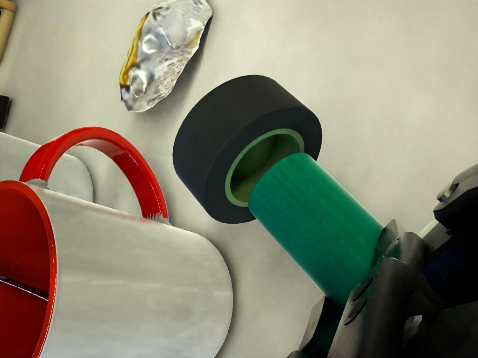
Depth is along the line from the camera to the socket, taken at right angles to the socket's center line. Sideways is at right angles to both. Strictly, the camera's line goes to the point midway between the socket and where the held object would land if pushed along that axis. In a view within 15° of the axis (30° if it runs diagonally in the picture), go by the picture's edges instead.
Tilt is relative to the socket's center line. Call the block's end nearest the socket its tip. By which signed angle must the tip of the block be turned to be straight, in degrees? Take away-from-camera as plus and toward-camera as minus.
+7°
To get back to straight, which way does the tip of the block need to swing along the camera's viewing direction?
Away from the camera
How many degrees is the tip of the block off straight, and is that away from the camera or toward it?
7°, toward the camera
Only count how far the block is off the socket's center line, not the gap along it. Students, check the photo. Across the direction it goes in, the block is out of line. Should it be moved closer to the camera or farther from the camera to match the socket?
Closer
